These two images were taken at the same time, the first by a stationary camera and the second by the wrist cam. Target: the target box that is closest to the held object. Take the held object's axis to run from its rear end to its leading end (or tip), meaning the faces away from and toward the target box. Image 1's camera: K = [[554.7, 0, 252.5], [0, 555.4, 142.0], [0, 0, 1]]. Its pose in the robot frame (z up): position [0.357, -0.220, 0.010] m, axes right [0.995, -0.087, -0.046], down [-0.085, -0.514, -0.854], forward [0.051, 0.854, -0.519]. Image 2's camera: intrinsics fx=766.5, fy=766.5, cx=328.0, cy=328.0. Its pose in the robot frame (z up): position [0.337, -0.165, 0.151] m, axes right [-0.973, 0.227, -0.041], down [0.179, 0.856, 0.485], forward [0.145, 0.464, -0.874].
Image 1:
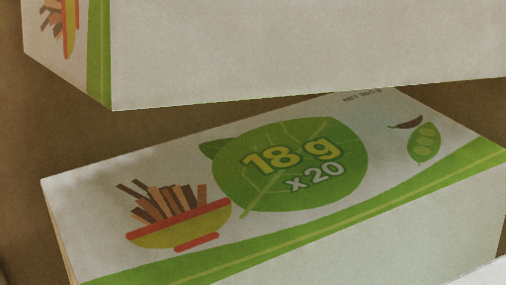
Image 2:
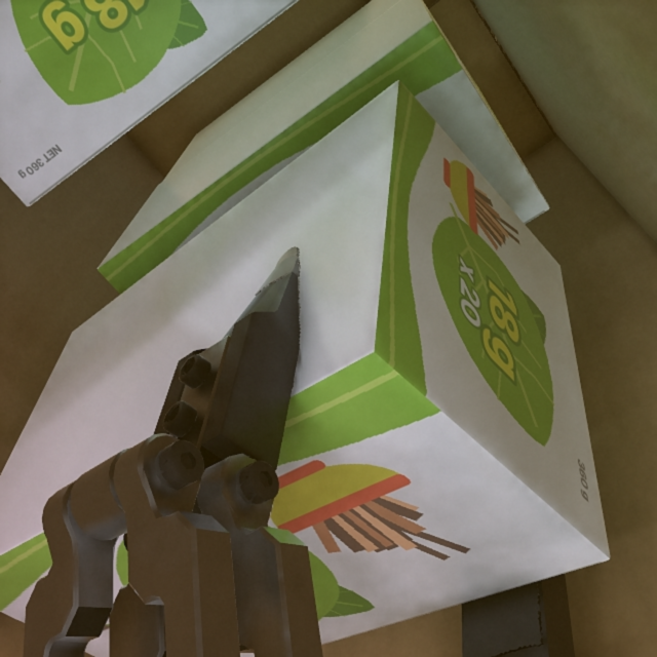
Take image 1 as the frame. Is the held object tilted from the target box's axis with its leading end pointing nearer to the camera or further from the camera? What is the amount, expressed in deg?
nearer, 14°

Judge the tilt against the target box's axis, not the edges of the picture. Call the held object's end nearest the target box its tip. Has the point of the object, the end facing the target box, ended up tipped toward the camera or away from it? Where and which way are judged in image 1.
Toward the camera

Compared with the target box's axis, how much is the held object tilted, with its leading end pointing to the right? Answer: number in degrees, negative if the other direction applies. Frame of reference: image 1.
-5

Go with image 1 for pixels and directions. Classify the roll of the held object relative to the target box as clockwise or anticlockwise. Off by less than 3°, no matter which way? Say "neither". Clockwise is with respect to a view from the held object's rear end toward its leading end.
anticlockwise

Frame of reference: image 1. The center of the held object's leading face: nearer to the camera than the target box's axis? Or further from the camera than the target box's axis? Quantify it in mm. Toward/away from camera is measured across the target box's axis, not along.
further, 6 mm

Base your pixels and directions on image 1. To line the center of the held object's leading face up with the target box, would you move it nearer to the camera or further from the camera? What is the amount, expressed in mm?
nearer, 6 mm
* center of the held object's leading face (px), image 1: (293, 67)
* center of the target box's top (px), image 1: (278, 165)
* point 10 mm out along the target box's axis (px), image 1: (278, 139)
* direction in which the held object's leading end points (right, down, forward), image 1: [-0.06, 0.95, 0.29]
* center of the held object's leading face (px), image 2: (295, 299)
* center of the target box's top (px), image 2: (315, 240)
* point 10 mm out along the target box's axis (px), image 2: (313, 252)
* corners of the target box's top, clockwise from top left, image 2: (94, 269), (433, 19), (552, 210), (226, 409)
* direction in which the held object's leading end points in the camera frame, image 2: [0.11, -0.69, 0.72]
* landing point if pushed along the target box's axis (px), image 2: (302, 257)
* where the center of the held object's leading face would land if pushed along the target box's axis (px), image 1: (293, 155)

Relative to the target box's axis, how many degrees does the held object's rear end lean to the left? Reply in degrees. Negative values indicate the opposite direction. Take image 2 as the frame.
2

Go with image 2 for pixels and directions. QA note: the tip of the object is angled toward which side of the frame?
Right
